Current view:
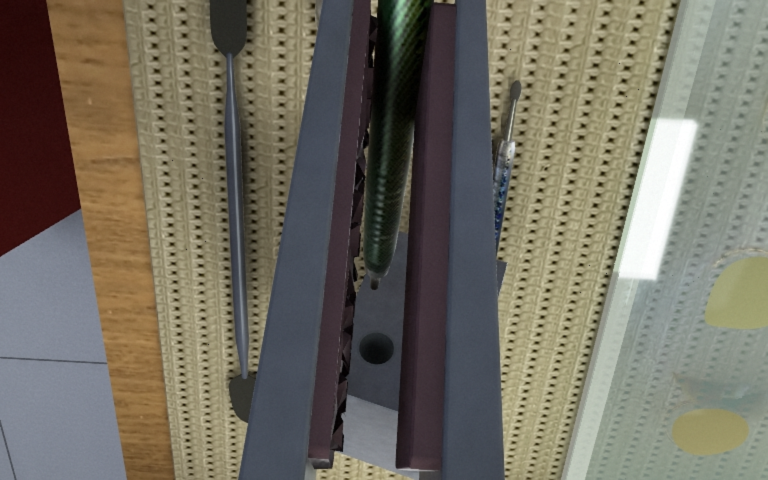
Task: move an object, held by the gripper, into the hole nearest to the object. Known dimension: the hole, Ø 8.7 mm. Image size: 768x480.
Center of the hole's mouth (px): (376, 348)
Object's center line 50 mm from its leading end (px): (390, 121)
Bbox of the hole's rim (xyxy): [359, 332, 394, 364]
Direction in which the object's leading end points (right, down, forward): [-0.06, 0.57, 0.82]
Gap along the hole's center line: 0.025 m
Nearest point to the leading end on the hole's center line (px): (380, 296)
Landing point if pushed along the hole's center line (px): (371, 340)
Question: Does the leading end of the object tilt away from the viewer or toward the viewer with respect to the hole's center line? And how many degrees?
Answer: Away, 1°
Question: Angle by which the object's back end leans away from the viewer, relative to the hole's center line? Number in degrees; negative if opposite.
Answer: -1
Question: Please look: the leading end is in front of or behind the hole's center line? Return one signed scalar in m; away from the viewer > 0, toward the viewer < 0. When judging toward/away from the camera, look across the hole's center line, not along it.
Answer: 0.002
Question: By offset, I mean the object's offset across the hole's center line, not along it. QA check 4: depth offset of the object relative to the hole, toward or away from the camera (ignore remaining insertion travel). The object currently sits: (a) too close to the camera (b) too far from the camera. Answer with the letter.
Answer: b
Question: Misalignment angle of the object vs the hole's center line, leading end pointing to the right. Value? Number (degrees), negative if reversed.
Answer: -1
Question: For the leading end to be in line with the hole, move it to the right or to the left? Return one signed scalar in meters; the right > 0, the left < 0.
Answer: 0.001
